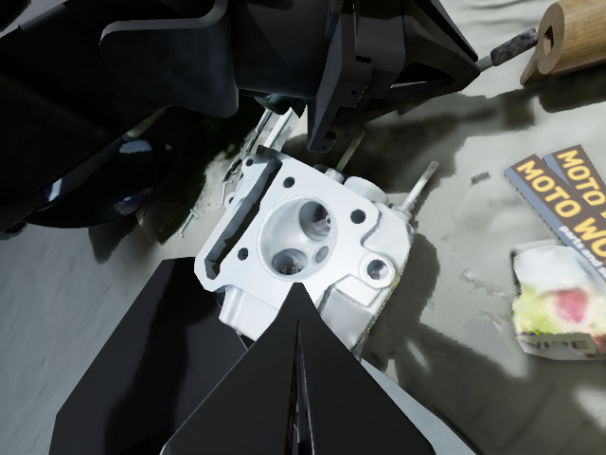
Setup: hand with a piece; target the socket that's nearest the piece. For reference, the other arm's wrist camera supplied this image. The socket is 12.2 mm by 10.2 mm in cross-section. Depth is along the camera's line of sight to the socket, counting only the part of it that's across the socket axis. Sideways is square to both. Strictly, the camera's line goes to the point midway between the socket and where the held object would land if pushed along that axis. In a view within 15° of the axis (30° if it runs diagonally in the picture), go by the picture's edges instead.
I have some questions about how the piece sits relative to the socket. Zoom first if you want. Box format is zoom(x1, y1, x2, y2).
zoom(470, 0, 590, 120)
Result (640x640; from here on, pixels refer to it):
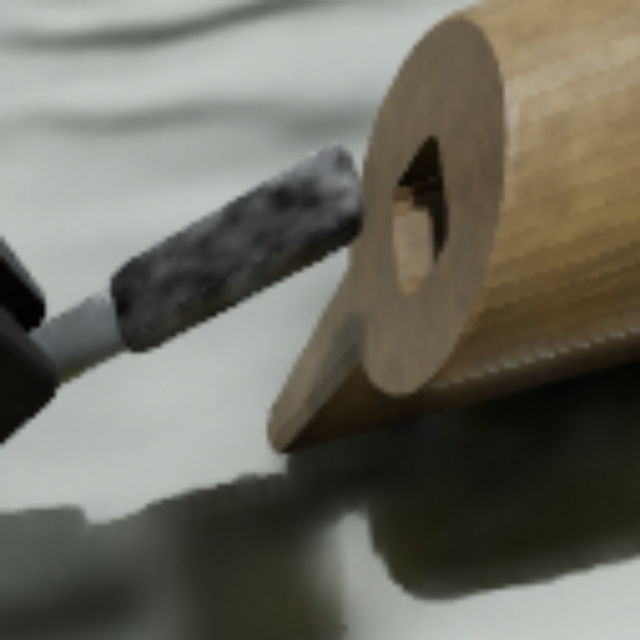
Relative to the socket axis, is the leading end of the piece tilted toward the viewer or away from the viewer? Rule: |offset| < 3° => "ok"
toward
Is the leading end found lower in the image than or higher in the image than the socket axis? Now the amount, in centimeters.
0.5 cm higher
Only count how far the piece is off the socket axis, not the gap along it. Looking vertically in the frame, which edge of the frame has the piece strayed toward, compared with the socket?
The top edge
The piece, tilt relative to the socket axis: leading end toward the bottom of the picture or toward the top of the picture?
up
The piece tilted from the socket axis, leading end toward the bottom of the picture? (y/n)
no
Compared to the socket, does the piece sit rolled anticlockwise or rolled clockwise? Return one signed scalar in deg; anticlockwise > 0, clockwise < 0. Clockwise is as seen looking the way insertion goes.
-2
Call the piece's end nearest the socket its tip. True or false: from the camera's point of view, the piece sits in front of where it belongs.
True
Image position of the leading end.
[359, 184]
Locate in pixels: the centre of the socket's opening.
[418, 217]
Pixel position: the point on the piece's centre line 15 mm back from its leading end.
[171, 288]
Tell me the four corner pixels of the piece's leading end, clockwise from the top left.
[346, 129], [366, 209], [371, 237], [351, 160]
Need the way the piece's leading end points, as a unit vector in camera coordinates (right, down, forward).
[0.64, -0.16, -0.75]
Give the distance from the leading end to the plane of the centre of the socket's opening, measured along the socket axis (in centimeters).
0.6
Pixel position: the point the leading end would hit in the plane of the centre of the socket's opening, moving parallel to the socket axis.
[435, 157]
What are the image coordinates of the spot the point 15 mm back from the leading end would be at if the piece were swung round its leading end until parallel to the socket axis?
[172, 249]
